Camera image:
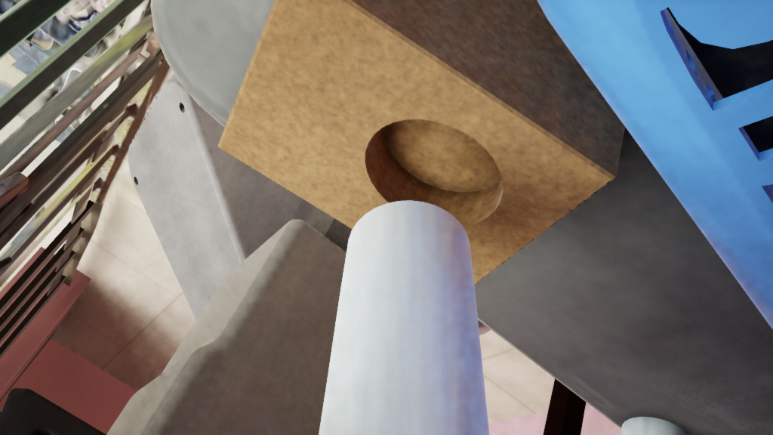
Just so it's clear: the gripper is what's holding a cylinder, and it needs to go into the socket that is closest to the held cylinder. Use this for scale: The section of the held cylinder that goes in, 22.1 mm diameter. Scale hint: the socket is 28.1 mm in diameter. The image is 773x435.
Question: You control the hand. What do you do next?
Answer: Swing the cylinder's rear end 13° left and 17° to the far side, pivoting on its leading end. Then slide it straight in.
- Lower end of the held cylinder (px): (408, 248)
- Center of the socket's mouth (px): (432, 176)
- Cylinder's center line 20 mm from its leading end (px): (406, 328)
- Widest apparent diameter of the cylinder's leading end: 122 px
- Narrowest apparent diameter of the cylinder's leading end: 95 px
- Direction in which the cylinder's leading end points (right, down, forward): [0.04, -0.58, 0.81]
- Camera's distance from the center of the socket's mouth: 12.9 cm
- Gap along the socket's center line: 17.2 mm
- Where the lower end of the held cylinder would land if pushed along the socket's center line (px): (436, 184)
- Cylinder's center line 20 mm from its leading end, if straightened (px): (369, 339)
